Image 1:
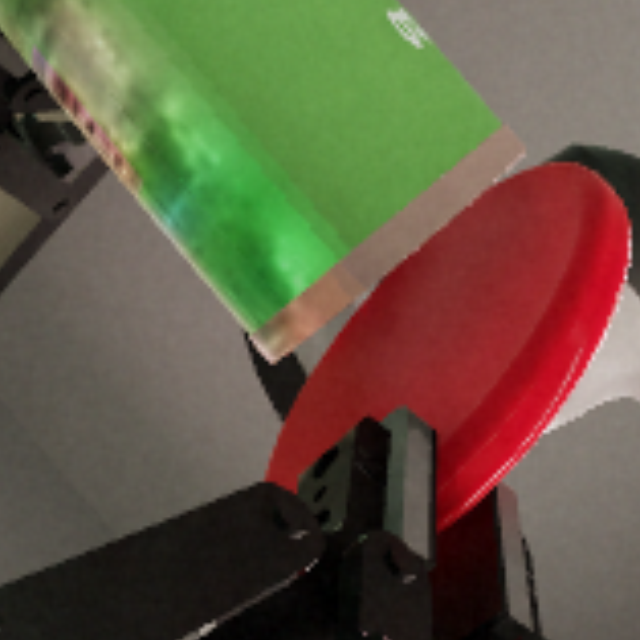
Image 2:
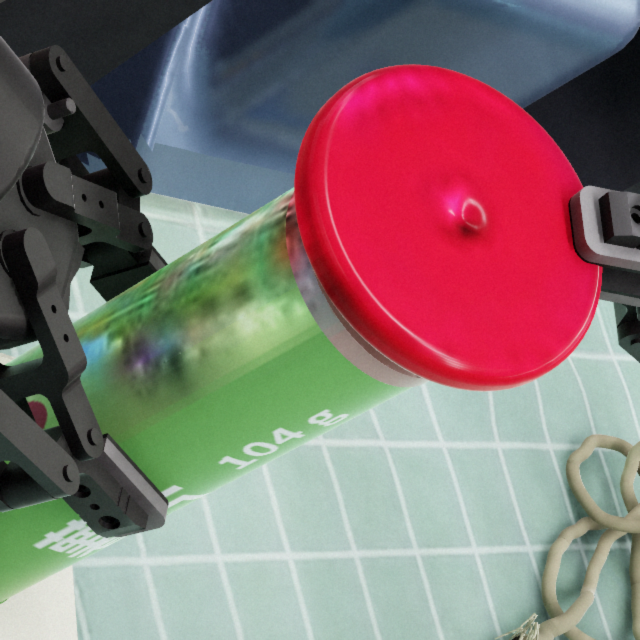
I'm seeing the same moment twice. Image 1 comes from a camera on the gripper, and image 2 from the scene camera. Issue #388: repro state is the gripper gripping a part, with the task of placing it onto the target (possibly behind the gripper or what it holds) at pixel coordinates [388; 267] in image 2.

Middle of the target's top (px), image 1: (398, 256)
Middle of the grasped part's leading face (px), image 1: (412, 340)
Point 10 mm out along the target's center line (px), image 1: (430, 293)
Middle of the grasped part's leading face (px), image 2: (441, 233)
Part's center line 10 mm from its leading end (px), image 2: (460, 218)
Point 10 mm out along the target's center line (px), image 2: (414, 252)
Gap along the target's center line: 15 mm
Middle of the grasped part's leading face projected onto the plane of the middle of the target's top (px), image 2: (404, 254)
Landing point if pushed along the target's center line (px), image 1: (365, 285)

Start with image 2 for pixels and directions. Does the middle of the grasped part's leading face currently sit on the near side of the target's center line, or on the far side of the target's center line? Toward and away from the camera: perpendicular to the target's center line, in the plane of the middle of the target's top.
Far side

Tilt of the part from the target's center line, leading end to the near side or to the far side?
Far side

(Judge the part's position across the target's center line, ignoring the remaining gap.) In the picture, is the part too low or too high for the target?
It's too high in the picture.

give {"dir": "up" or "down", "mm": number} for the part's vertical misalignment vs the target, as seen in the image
{"dir": "up", "mm": 1}

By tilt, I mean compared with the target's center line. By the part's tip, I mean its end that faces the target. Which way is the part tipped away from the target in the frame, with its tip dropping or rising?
dropping

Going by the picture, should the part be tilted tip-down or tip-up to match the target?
tip-up
